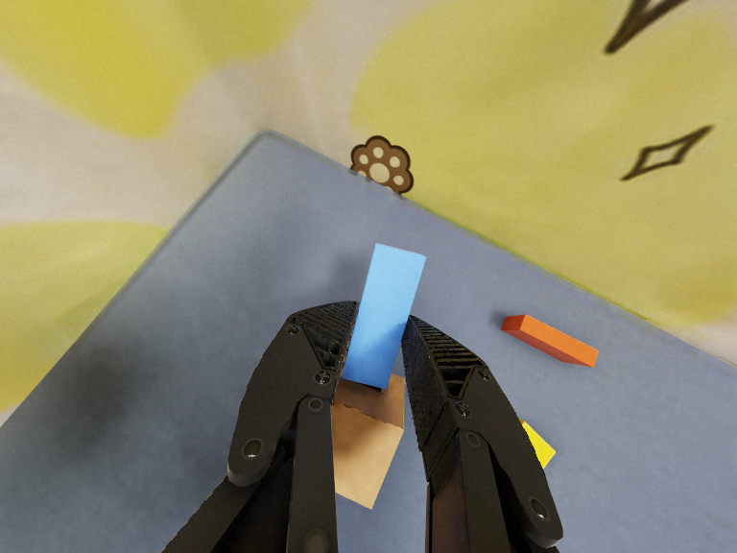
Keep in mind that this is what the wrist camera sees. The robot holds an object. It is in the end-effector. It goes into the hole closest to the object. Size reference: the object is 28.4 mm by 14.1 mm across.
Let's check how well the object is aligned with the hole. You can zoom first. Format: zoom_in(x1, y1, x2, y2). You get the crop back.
zoom_in(240, 180, 500, 440)
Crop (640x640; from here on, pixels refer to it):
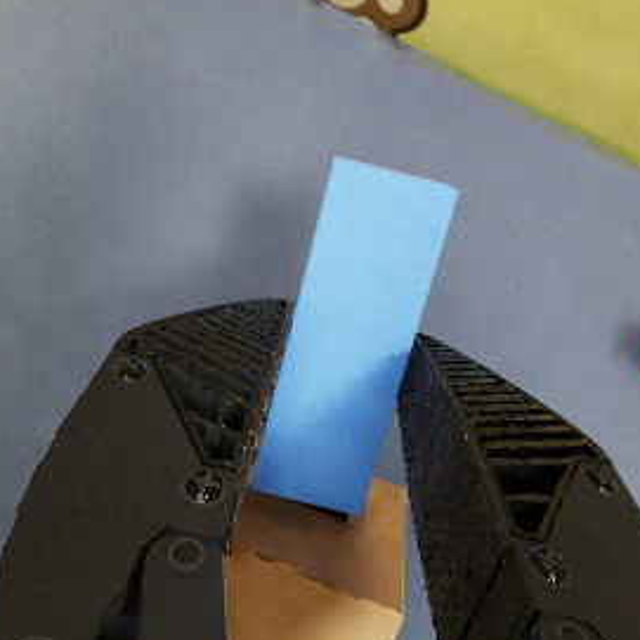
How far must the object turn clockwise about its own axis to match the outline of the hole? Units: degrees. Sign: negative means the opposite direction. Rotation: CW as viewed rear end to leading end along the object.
8
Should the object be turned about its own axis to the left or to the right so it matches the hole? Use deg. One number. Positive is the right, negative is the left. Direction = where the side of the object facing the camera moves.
-8
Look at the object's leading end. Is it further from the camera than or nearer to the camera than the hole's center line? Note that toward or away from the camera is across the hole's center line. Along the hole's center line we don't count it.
nearer
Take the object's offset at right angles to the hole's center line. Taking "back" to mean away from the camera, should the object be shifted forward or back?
back
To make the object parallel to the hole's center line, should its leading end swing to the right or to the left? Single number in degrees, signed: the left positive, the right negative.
3
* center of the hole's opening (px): [304, 485]
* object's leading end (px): [306, 486]
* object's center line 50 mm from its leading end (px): [356, 306]
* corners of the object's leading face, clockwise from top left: [257, 456], [358, 482], [360, 518], [248, 490]
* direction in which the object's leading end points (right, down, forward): [-0.24, 0.95, 0.19]
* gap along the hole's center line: 5 mm
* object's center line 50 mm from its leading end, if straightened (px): [368, 310]
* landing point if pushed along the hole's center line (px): [300, 502]
